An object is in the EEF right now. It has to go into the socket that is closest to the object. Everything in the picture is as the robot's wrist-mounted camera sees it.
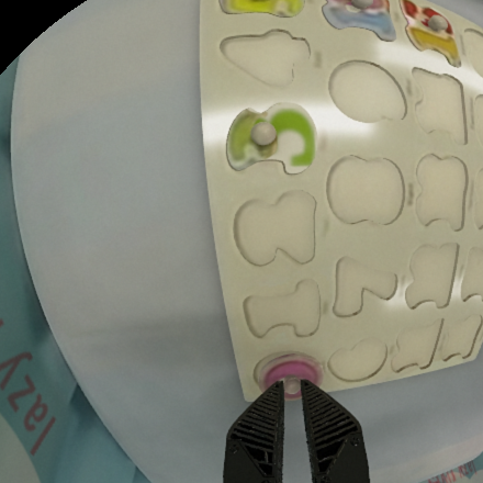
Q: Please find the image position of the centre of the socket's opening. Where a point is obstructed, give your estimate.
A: (285, 373)

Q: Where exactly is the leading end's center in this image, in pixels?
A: (291, 378)

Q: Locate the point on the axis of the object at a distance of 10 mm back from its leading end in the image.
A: (293, 387)

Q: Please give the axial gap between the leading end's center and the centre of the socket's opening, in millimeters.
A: 5.3

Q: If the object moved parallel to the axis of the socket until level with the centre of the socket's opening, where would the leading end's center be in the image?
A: (290, 372)

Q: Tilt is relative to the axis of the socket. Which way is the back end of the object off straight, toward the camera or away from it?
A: Toward the camera, by 3°.

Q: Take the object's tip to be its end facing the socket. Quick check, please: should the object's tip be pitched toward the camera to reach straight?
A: Yes
